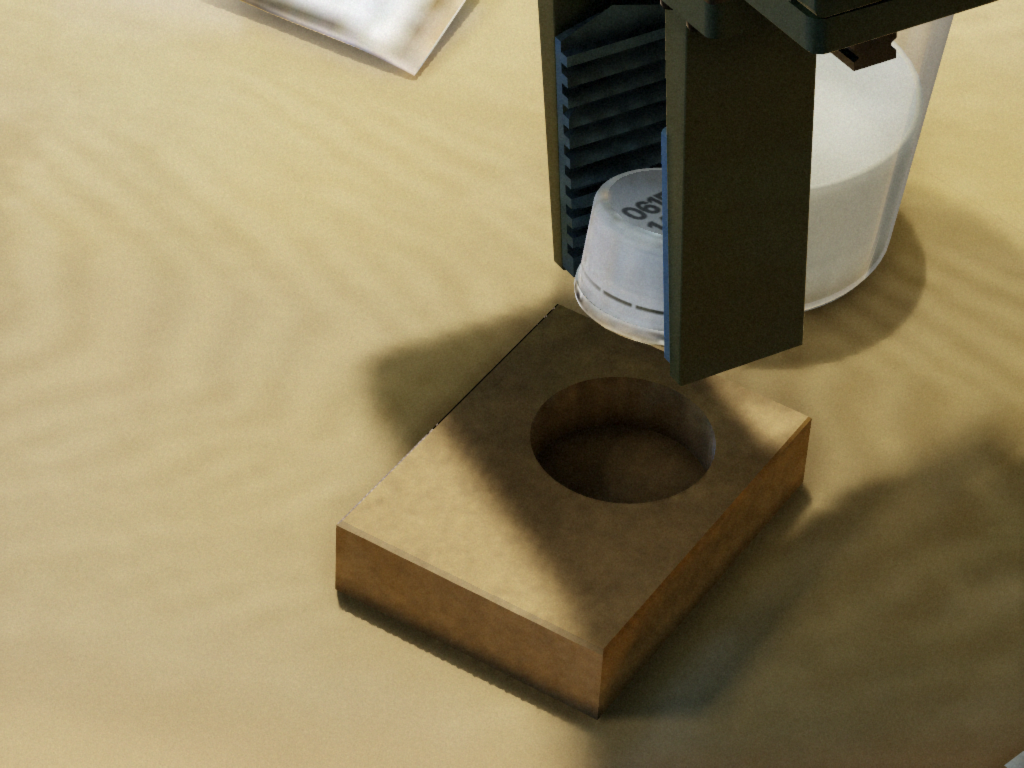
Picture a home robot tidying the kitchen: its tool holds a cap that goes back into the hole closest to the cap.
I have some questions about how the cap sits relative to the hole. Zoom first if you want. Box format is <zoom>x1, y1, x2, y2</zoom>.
<zoom>570, 140, 970, 540</zoom>
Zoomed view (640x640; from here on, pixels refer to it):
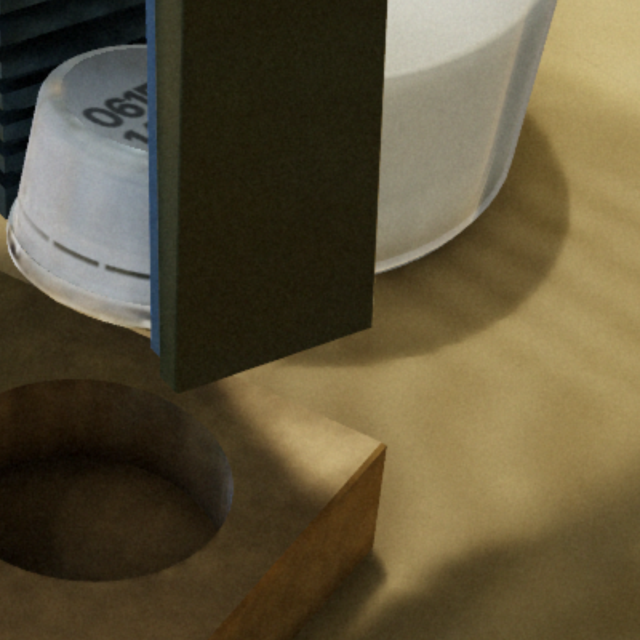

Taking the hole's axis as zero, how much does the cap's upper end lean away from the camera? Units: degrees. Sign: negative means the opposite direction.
+12

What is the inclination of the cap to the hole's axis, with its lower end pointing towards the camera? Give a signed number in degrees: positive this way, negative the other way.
+12

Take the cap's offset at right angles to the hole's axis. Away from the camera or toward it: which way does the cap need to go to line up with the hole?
toward

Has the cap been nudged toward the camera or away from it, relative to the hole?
Away from it

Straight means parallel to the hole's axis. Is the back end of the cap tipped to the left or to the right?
right

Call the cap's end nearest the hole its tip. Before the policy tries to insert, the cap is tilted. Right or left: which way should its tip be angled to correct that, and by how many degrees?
Right, 3 degrees
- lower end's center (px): [153, 262]
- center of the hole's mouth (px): [84, 478]
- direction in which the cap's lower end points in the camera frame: [-0.11, 0.86, 0.50]
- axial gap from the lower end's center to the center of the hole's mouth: 29.5 mm
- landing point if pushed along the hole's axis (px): [133, 464]
